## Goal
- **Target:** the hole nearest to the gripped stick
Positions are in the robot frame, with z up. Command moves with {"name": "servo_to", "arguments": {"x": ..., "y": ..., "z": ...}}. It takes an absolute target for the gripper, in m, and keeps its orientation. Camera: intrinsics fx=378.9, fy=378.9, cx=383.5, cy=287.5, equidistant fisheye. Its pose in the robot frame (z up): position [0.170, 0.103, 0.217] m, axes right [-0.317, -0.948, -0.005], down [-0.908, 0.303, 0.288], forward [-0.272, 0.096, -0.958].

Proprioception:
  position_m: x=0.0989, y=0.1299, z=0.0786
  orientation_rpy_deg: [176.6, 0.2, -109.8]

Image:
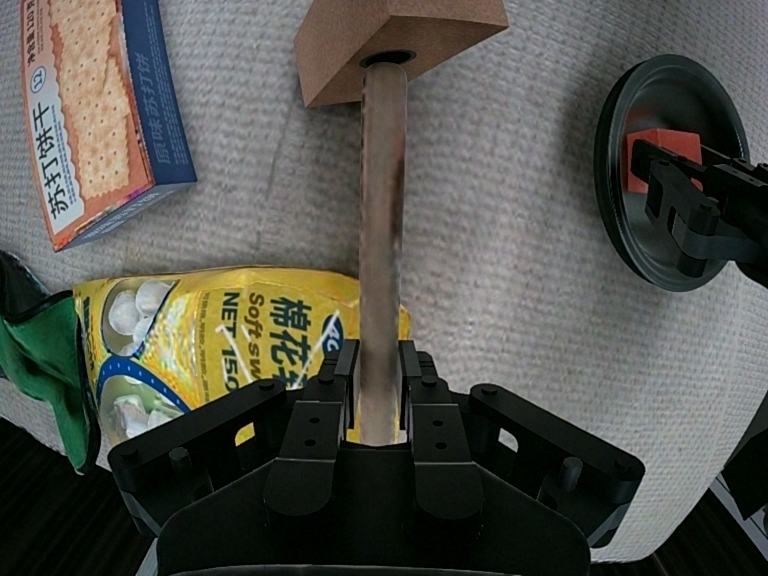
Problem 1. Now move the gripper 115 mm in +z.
{"name": "servo_to", "arguments": {"x": 0.0989, "y": 0.1299, "z": 0.1936}}
